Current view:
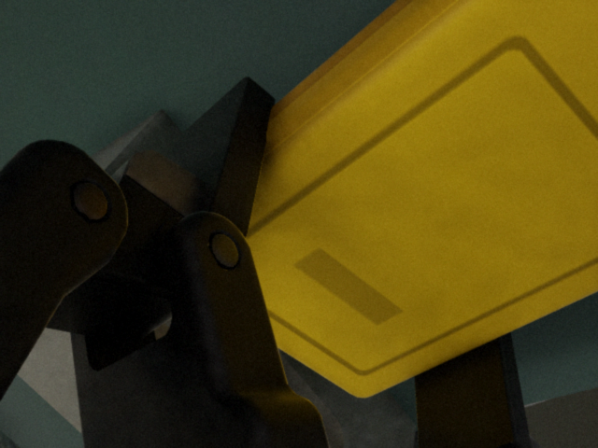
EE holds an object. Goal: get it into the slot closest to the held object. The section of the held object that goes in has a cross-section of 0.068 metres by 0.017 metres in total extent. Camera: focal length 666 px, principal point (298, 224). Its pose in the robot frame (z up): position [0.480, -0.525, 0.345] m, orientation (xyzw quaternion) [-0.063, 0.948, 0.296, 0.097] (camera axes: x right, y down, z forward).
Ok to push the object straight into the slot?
No. Tilt the object's back end 7.1 deg toward the bottom of the picture and 5.2 deg away from the viewer, pivoting on its leading end. Roll it 12.0 deg clockwise, as seen from its back end. Shift the object 0.0117 m toward the bottom of the picture and 0.0045 m away from the viewer. Then slide it straight in.
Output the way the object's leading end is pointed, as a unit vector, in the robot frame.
[0.67, 0.74, -0.01]
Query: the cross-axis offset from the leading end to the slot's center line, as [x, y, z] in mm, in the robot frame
[-7.8, 9.5, 2.6]
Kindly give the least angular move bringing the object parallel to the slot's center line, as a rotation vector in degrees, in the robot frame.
[0, 0, -9]
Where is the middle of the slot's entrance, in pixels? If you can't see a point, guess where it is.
(255, 370)
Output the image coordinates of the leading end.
(259, 314)
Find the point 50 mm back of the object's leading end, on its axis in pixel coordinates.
(437, 203)
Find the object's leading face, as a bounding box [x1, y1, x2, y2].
[133, 213, 357, 403]
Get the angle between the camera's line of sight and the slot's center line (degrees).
53.4 deg
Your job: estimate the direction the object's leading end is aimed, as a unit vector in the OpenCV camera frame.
[-0.69, 0.48, 0.53]
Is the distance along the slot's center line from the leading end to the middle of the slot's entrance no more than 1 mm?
No
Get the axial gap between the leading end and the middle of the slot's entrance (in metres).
0.0098 m
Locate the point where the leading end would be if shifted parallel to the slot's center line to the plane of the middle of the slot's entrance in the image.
(227, 327)
